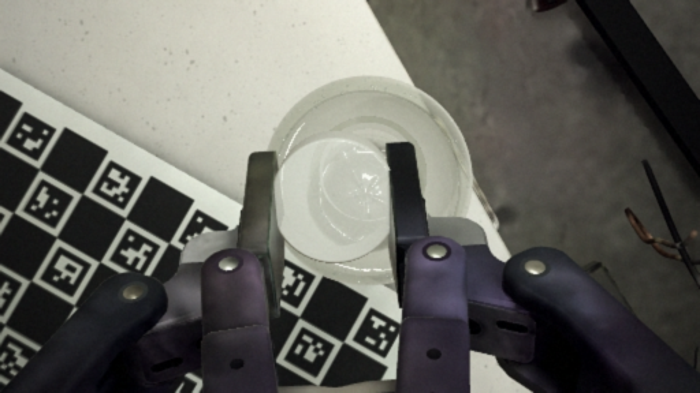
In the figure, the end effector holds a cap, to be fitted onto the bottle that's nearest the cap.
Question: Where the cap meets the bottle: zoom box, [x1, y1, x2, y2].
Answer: [180, 0, 480, 300]
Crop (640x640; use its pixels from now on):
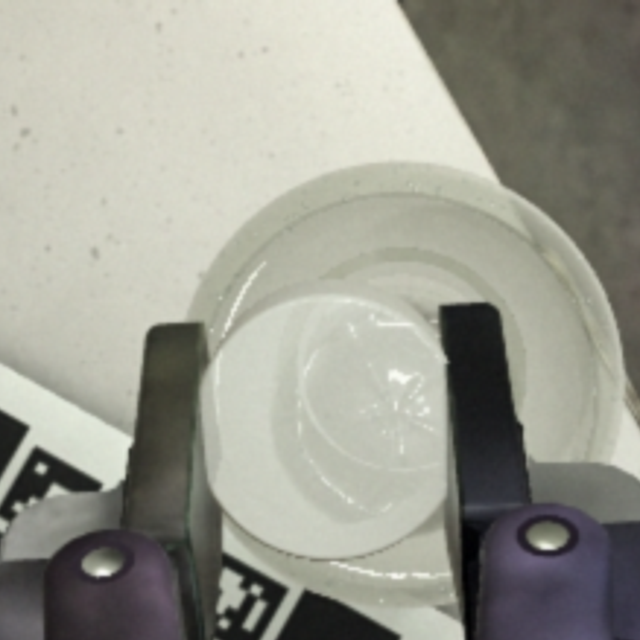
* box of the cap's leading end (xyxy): [204, 277, 457, 525]
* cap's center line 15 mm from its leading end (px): (329, 426)
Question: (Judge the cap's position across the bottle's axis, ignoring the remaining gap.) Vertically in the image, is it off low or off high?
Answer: Low
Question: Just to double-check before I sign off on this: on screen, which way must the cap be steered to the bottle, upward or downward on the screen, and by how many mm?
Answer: Upward, 5 mm
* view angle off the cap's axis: 10 degrees
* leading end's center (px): (331, 403)
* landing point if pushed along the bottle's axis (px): (337, 407)
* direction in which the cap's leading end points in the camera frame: [-0.01, -0.18, 0.98]
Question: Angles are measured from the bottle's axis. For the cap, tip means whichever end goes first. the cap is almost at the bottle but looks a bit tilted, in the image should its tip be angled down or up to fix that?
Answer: its tip should be angled down.
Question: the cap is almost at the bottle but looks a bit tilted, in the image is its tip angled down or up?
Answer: its tip is angled up.
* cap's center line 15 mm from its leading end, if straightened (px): (326, 399)
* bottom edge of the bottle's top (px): (401, 498)
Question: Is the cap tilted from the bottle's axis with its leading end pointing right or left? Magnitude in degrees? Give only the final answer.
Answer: left, 1 degree
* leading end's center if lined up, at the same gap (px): (402, 362)
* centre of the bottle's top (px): (401, 371)
